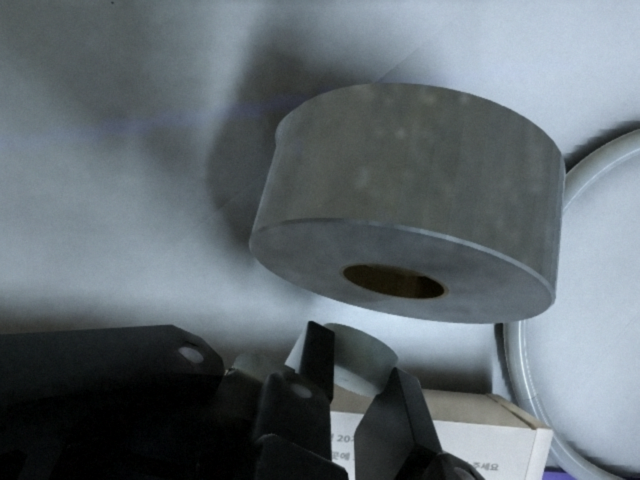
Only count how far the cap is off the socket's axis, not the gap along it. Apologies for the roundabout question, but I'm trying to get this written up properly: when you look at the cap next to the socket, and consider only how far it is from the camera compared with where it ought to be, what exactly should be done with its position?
Move it closer to the camera

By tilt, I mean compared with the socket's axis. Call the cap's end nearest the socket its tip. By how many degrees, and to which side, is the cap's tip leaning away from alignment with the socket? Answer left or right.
11 degrees, right

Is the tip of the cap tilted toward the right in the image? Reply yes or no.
yes

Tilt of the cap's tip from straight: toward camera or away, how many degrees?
Away, 9°

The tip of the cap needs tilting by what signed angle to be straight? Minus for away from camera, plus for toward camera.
+9°

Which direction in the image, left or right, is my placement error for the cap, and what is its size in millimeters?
Left, 5.2 mm

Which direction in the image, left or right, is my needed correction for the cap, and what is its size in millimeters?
Right, 5.2 mm
